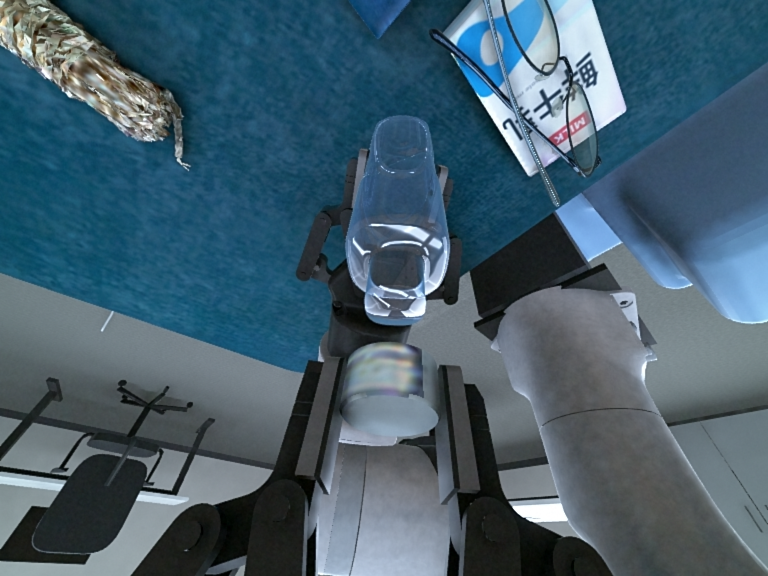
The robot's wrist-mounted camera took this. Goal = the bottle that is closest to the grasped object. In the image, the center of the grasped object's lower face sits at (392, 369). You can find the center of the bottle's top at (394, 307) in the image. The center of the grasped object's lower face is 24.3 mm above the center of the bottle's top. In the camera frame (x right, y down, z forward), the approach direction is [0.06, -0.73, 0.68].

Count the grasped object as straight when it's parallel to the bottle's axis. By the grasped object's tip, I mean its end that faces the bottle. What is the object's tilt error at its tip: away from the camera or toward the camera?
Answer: The tip is off by 3° away from the camera.
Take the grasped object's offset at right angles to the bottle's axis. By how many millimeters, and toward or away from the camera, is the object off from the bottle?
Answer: 6.8 mm away from the camera.
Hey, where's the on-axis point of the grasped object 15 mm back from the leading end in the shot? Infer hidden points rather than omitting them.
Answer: (390, 408)
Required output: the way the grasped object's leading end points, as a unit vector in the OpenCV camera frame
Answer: [0.06, -0.69, 0.72]
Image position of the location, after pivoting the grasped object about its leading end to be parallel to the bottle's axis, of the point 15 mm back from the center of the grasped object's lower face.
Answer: (390, 409)
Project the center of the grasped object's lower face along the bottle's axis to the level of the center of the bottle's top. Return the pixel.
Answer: (394, 317)
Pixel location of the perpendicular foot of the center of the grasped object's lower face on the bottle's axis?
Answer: (392, 360)
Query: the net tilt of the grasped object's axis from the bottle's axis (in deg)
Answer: 3°
